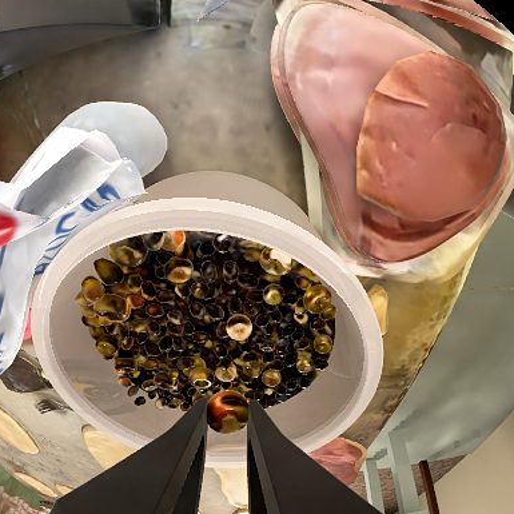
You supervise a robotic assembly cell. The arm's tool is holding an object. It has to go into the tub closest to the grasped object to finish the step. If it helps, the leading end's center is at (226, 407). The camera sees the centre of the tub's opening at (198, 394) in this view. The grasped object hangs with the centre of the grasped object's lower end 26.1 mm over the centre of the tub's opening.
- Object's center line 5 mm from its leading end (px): (227, 414)
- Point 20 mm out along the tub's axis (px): (193, 426)
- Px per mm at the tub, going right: 1.9
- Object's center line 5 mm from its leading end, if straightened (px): (225, 417)
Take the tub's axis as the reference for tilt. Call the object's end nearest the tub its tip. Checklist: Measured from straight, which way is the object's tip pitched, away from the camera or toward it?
The tip is pitched 23° away from the camera.
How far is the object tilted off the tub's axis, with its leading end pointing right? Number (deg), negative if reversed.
-7
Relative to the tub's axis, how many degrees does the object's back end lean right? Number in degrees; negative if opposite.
7
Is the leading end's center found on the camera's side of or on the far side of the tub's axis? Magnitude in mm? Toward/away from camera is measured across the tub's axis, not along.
29.2 mm to the camera's side
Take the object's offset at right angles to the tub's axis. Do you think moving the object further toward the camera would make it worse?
Yes
